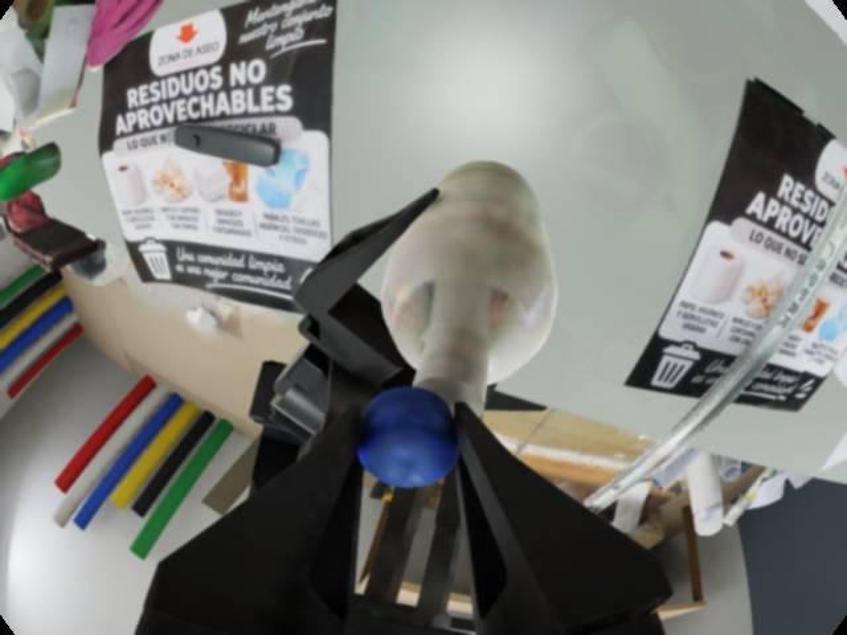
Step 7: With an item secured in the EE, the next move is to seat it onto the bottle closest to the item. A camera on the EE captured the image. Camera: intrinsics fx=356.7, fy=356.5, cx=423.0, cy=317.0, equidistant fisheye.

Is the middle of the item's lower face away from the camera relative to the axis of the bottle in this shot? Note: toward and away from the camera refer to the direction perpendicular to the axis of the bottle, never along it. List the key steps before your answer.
Leading end at (408, 425), bottle at (446, 403)
Gap along the axis ≈ 8.9 mm
Pushed straight on, it lands at (414, 403)
Its miss has a component of 8.0 px away from the camera
Scale that way ≈ 1.93 px/mm
Offset = 8.0 / 1.93 = 4.1 mm
Final answer: yes
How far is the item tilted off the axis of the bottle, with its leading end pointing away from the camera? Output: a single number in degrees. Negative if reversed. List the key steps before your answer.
If it were straight, the item would be seen about 56° from end-on
It's seen about 37° from end-on
Its back end leans 56 - 37 = 19° toward the camera, so its leading end points away from the camera
Final answer: +19
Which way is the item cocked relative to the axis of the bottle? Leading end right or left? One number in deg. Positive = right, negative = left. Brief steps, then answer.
Leading end at (408, 425)
10 mm back along its center line: (408, 445)
If it were straight, that would be at (400, 451)
The difference has a component of 6.8 px right
At about 3.45 px/mm, that's 6.8 / 3.45 = 2.0 mm
Its back end leans asin(2.0 / 10) = 12° that way, so its leading end points left
Final answer: -12
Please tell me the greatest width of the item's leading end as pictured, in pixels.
91 px
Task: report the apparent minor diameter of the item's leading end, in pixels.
72 px
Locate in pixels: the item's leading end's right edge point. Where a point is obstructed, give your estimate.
(452, 431)
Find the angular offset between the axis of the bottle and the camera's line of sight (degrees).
51°
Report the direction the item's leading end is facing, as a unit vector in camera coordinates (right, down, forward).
[-0.04, -0.33, 0.94]
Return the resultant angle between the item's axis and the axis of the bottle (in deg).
23°
